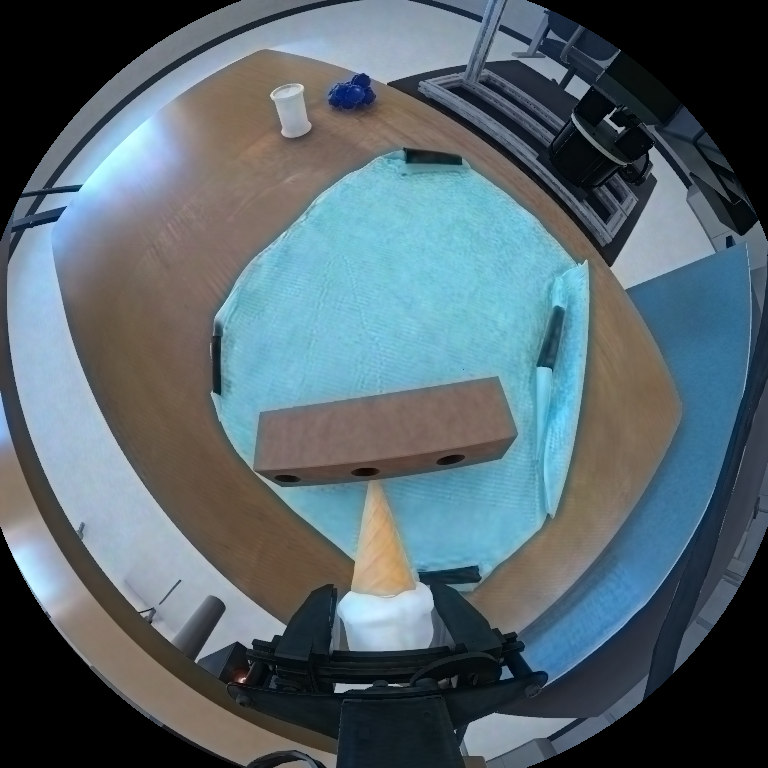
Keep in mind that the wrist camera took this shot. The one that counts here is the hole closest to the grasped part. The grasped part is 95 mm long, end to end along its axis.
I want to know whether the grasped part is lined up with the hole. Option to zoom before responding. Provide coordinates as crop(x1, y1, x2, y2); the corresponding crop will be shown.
crop(300, 460, 440, 600)
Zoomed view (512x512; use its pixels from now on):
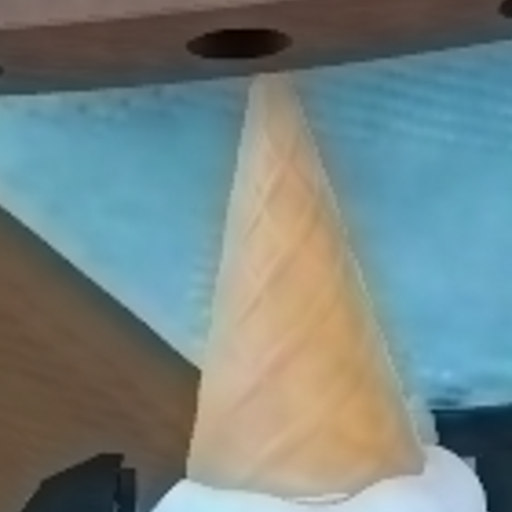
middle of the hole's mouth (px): (239, 44)
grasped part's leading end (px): (270, 74)
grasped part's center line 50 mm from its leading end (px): (304, 451)
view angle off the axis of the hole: 73°
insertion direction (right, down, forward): [-0.09, -0.82, 0.57]
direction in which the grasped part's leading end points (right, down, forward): [-0.09, -0.84, 0.54]
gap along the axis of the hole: 4.0 mm
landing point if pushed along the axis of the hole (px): (268, 46)
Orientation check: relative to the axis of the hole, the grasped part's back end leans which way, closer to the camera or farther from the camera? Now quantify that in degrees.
farther, 2°
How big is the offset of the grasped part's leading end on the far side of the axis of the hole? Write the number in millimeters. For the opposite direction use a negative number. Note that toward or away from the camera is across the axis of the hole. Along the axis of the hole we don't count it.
1.7
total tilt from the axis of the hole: 2°
